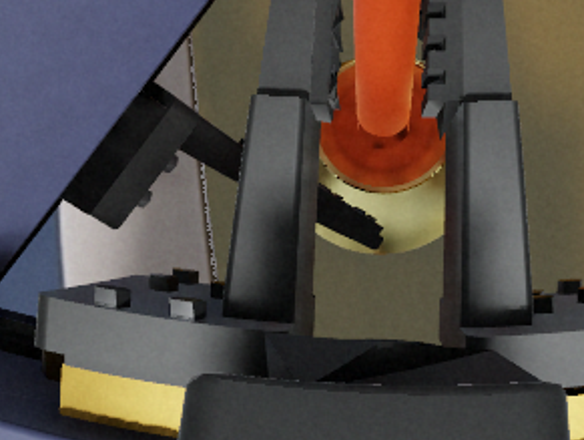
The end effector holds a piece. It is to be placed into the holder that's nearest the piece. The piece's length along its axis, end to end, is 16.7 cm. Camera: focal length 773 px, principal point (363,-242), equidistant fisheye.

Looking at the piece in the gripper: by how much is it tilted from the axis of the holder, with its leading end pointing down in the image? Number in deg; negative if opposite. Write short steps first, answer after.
Leading end at (383,114)
30 mm back along its center line: (385,52)
If it were straight, that would be at (385,88)
The difference has a component of 36.7 px up in the image
At about 5.11 px/mm, that's 36.7 / 5.11 = 7.2 mm
Its top leans asin(7.2 / 30) = 14° that way, so its leading end points down in the image
Final answer: 14
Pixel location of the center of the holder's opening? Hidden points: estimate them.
(383,121)
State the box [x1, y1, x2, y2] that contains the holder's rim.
[319, 61, 448, 184]
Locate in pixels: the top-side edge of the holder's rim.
(383,60)
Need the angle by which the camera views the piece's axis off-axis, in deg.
23°
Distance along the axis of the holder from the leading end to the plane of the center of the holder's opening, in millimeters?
Hard to tell when looking along the axis: probably 9 to 29 mm. A look from the side would settle it.
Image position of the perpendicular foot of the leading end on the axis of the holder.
(384,112)
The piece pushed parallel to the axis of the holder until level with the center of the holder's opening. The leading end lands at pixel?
(382,123)
